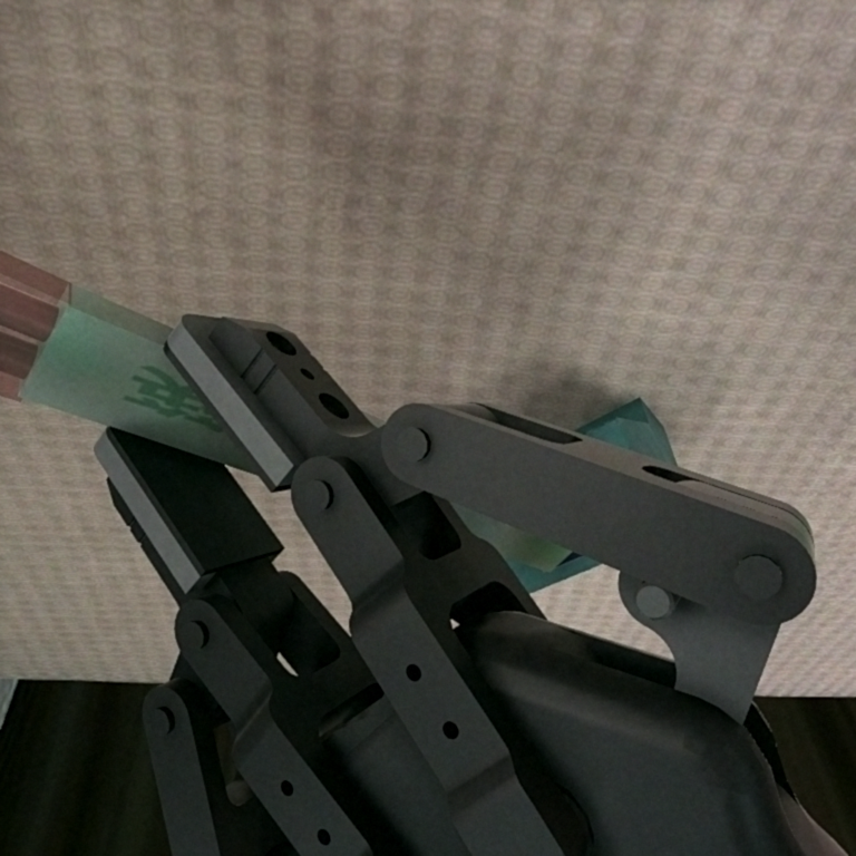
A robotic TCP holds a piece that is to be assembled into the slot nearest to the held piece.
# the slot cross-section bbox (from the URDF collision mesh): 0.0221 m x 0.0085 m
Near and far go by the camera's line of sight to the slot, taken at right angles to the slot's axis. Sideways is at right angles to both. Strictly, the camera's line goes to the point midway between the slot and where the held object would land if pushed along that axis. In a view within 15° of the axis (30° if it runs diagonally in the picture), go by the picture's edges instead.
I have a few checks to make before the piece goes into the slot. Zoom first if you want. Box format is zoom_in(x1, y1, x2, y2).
zoom_in(500, 470, 660, 630)
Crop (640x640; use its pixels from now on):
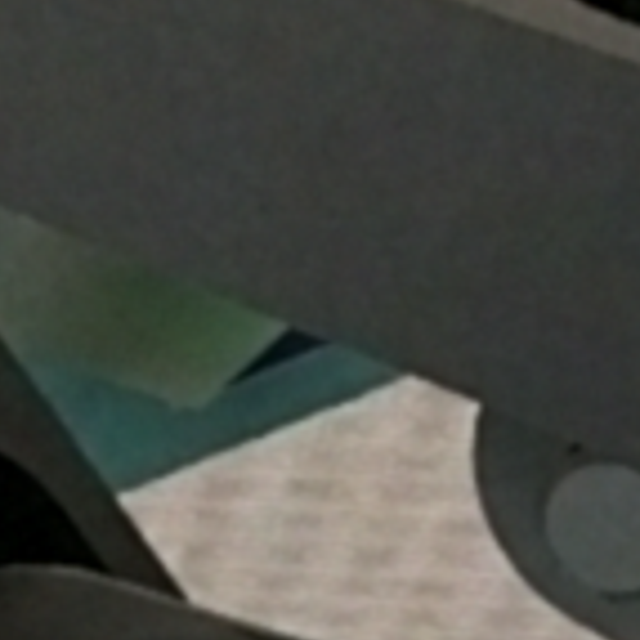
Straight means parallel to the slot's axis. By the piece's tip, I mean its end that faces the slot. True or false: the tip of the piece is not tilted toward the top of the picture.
True
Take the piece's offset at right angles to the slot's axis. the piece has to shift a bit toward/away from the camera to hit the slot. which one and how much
away, 0.8 mm
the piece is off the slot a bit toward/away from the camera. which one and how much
toward, 0.8 mm
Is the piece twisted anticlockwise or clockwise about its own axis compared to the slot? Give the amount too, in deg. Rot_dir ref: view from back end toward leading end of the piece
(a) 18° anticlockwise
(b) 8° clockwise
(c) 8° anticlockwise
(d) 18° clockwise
a
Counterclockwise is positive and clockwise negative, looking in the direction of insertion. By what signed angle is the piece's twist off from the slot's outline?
+18°
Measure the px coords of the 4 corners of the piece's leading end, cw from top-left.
(156, 335), (344, 155), (394, 229), (200, 411)
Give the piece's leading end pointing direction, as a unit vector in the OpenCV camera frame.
[0.71, 0.32, 0.63]
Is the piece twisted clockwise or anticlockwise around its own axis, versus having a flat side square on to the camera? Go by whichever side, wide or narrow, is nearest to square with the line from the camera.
clockwise
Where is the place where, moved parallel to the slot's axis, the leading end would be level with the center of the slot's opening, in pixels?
(283, 280)
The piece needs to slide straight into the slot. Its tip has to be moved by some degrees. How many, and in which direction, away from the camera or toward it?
11 degrees, away from the camera.
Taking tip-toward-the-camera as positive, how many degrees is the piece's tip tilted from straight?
11 degrees
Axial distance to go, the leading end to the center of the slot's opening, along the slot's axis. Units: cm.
0.27 cm
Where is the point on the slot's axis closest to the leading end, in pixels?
(269, 307)
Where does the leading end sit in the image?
(271, 284)
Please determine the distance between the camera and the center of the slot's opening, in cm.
23.4 cm
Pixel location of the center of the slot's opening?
(280, 304)
